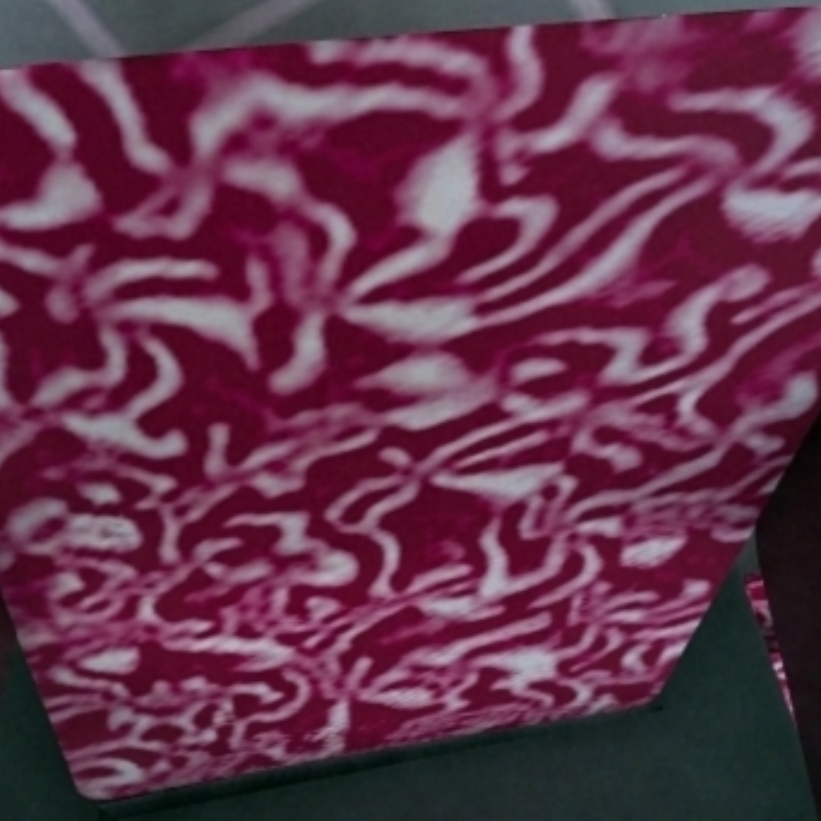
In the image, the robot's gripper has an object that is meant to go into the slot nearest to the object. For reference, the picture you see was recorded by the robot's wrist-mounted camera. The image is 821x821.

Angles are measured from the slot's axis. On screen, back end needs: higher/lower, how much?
Lower, 9°
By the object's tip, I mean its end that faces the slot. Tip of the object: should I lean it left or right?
Right.
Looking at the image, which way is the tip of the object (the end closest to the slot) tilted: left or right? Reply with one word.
left
